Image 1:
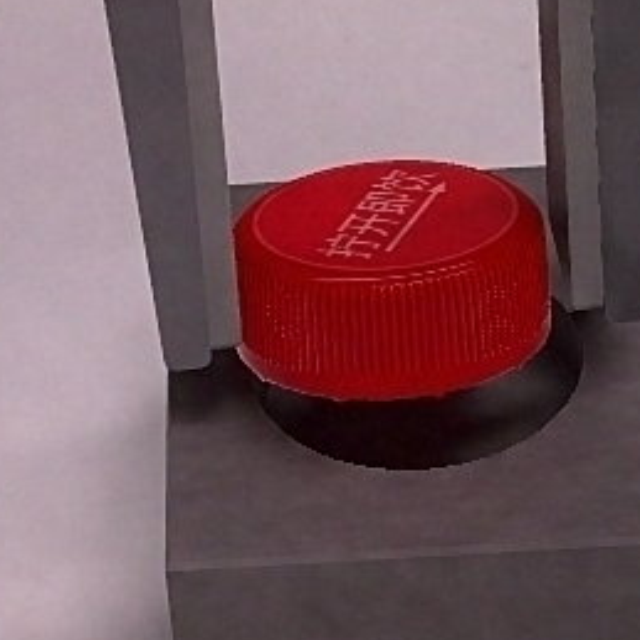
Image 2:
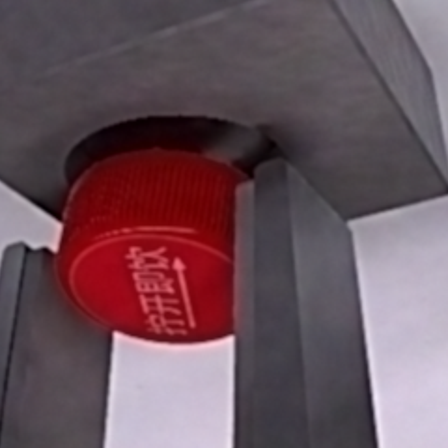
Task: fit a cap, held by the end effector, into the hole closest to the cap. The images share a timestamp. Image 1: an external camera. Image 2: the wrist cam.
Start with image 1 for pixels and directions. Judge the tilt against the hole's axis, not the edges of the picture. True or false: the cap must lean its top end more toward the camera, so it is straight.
True
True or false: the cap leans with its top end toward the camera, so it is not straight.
False
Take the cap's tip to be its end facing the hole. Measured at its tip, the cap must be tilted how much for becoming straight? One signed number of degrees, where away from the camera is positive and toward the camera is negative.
+15°
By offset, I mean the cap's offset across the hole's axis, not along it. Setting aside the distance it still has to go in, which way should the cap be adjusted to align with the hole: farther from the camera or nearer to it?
Farther
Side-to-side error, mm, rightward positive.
-2.0 mm
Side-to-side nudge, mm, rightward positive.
2.0 mm
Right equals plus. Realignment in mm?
2.0 mm
